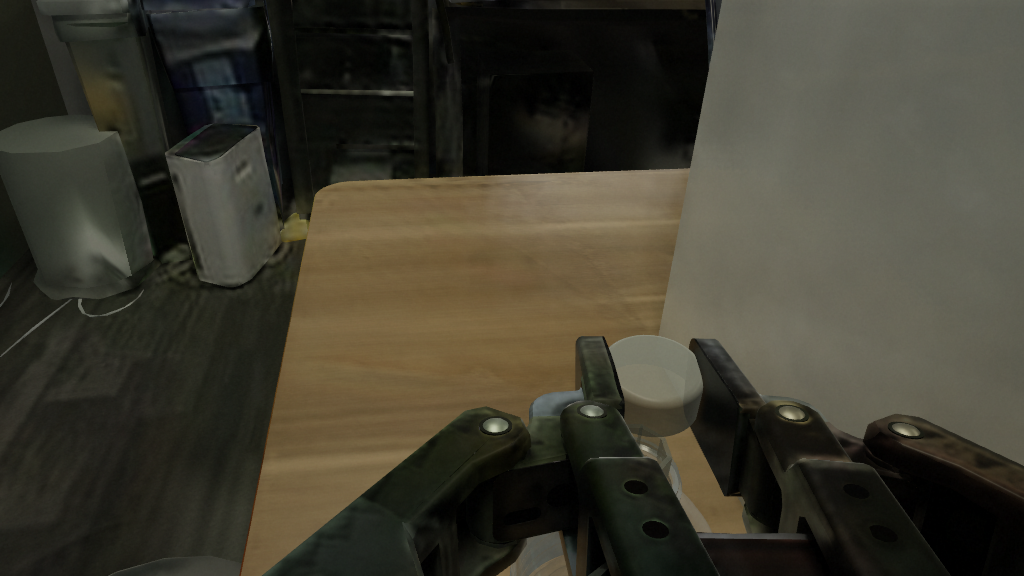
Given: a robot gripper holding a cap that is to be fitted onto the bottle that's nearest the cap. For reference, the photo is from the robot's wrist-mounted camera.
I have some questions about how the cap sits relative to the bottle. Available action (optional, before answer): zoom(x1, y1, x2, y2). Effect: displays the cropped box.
zoom(520, 330, 760, 570)
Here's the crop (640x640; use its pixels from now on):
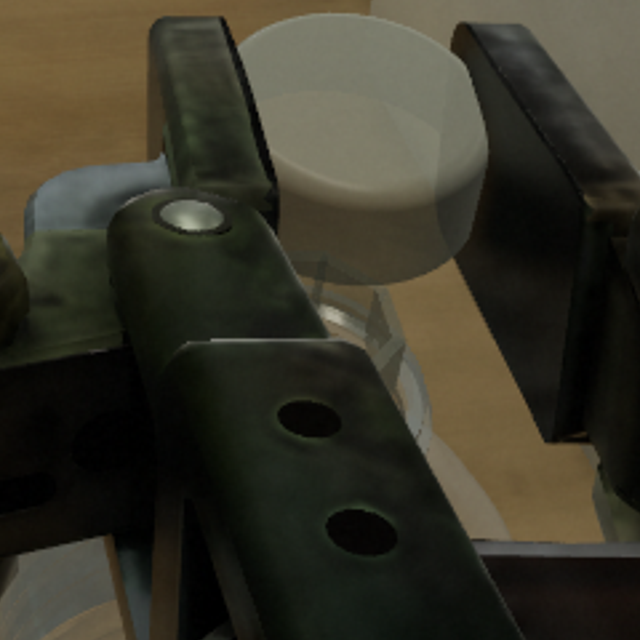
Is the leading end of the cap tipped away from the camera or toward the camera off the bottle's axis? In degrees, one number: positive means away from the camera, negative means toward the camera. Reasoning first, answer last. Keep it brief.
If it were straight, the cap would be seen about 50° from end-on
It's seen about 45° from end-on
Its rear end leans 50 - 45 = 5° toward the camera, so its leading end points away from the camera
=> 5
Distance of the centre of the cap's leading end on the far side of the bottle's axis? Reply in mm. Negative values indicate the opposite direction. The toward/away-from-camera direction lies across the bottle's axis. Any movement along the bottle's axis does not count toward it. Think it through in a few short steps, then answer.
Leading end at (340, 182), bottle at (309, 314)
Gap along the axis ≈ 23.8 mm
Pushed straight on, it lands at (306, 359)
Its miss has a component of 44.4 px toward the camera
Scale that way ≈ 6.95 px/mm
Offset = 44.4 / 6.95 = 6.4 mm
=> -6.4
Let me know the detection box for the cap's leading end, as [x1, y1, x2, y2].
[206, 90, 477, 286]
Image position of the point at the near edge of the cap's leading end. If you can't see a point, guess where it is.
(321, 281)
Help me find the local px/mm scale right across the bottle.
9.8
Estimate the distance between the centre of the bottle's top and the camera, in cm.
19.1 cm
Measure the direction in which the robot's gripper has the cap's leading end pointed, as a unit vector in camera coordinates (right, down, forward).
[0.00, 0.80, 0.59]
